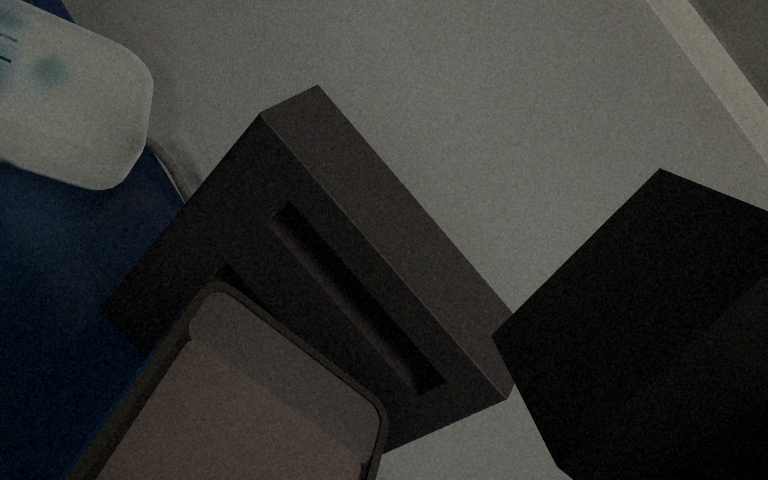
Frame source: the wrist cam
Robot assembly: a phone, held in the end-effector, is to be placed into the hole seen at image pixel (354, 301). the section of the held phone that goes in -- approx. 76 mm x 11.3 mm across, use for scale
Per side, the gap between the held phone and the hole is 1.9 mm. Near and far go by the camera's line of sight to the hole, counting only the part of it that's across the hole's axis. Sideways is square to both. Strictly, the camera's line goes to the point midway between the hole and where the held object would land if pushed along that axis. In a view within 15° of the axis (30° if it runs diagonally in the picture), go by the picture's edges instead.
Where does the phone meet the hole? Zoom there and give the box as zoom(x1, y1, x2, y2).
zoom(70, 40, 510, 480)
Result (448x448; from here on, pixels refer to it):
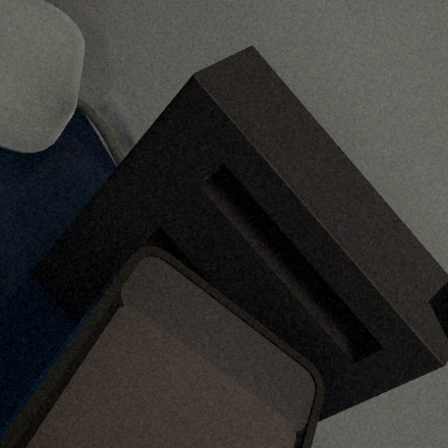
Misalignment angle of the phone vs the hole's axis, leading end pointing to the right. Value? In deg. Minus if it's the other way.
-14
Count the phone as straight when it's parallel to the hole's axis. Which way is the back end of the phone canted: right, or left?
It's canted right.
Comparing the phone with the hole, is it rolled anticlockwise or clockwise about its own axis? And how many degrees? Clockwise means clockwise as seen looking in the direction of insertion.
anticlockwise, 1°
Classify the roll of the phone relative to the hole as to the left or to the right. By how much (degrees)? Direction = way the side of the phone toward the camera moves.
left, 1°
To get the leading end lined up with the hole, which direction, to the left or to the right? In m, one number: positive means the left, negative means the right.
-0.0025
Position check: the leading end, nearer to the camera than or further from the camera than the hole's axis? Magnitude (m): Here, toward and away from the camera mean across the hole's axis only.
further, 0.0172 m
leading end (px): (231, 316)
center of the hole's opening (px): (290, 265)
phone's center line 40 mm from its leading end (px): (185, 418)
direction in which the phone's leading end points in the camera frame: [0.21, -0.56, 0.81]
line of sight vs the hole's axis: 45°
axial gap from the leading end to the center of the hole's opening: 0.0179 m
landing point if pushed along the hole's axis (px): (260, 286)
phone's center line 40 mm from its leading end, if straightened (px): (152, 400)
